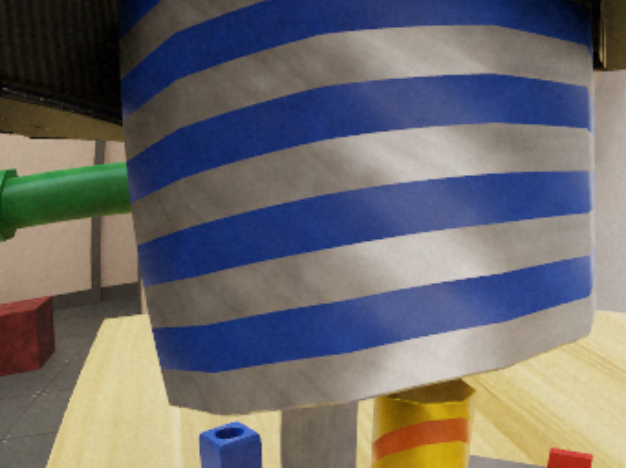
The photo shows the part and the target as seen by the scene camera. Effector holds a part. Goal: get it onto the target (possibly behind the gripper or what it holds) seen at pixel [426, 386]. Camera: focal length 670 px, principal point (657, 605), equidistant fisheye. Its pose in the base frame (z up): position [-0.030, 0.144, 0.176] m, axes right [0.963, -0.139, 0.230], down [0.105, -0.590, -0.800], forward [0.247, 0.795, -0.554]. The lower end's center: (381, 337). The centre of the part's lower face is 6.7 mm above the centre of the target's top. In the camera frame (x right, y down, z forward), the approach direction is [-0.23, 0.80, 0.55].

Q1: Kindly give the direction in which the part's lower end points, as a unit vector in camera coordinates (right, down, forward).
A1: [-0.01, 0.81, 0.59]
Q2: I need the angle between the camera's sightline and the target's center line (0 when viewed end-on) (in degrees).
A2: 72°
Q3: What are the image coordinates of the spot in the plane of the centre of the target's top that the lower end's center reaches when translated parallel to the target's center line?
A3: (376, 395)
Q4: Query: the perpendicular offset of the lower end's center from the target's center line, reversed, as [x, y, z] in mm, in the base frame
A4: [4.9, 4.8, 0.0]
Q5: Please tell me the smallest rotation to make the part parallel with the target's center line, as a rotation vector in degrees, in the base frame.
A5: [0, 13, 0]
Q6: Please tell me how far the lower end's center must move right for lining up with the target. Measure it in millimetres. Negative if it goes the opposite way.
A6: 5.7
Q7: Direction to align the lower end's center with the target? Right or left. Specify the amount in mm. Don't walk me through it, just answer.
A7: Right, 5.7 mm
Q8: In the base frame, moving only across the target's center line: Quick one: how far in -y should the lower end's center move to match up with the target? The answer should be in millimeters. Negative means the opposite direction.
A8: -4.8
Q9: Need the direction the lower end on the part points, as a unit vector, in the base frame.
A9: [0.22, -0.01, -0.98]
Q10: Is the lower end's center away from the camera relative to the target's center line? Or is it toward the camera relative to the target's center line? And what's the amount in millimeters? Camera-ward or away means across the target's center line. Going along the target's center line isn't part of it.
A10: Toward, 3.9 mm
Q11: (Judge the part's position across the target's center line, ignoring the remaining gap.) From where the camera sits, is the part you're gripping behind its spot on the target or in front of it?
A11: In front
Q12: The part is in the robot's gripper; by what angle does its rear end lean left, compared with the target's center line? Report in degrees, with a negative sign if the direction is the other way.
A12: 12
